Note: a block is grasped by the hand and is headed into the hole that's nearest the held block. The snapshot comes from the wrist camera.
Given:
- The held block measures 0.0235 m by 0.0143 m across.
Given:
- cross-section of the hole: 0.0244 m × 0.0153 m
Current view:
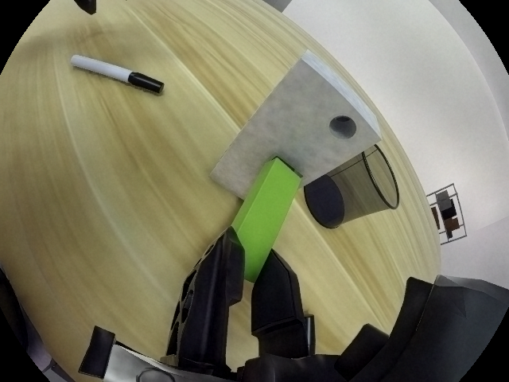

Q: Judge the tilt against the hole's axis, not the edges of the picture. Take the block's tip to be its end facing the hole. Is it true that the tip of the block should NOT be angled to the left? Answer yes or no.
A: no
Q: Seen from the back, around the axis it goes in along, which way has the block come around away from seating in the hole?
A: Clockwise
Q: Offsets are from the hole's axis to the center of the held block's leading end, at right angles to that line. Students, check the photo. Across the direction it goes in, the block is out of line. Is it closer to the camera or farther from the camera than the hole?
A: Closer
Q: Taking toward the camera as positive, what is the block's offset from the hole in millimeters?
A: 4.7 mm
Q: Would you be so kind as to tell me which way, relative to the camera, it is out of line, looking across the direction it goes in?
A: Toward the camera
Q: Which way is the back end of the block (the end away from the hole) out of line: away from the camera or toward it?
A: Away from the camera
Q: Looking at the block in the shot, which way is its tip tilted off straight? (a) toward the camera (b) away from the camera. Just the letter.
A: a
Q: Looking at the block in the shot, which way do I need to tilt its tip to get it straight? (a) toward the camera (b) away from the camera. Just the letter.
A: b
